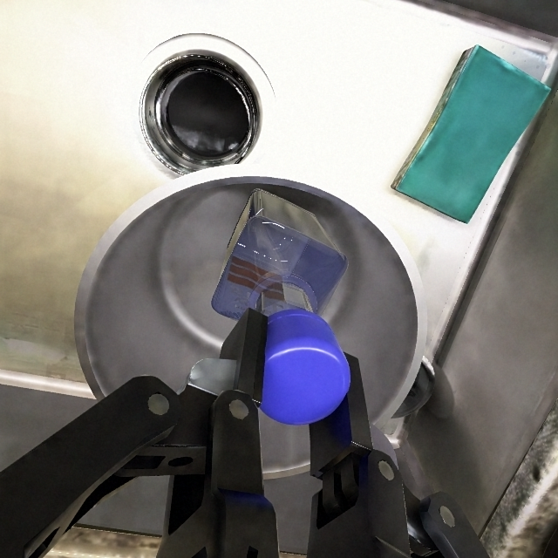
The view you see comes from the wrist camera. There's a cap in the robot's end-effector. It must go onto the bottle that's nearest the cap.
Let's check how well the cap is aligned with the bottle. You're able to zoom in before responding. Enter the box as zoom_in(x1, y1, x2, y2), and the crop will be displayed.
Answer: zoom_in(240, 250, 390, 400)
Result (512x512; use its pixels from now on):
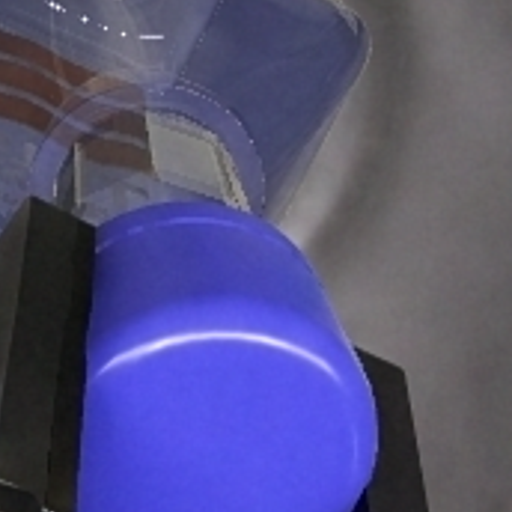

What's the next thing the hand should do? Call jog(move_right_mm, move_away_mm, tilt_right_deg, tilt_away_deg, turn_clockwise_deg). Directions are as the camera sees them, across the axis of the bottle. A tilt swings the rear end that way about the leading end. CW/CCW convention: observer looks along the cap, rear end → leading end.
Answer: jog(-1.0, 3.0, -4, 0, 0)
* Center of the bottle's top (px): (157, 268)
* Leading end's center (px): (178, 341)
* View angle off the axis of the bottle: 27.0°
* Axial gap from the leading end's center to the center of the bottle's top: 23 mm
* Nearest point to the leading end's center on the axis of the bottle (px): (172, 367)
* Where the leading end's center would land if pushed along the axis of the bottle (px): (162, 244)
